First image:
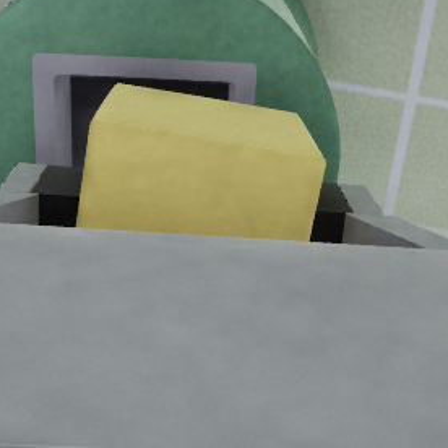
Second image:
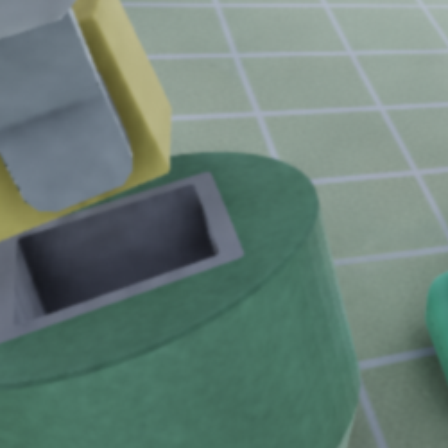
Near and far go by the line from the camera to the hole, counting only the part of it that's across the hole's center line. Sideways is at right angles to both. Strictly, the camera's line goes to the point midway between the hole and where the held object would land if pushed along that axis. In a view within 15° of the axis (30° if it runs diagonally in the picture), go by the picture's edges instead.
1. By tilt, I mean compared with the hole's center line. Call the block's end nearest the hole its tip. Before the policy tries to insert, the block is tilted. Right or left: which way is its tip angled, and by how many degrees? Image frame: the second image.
Right, 9 degrees
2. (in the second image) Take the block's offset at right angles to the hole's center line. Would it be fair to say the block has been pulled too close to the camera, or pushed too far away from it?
pushed
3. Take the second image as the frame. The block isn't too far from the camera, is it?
Yes, it is.
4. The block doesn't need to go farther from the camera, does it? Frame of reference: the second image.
No, it doesn't.
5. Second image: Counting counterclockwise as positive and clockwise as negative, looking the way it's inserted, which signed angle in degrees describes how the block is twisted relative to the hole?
-7°
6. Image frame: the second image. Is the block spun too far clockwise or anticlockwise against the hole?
clockwise
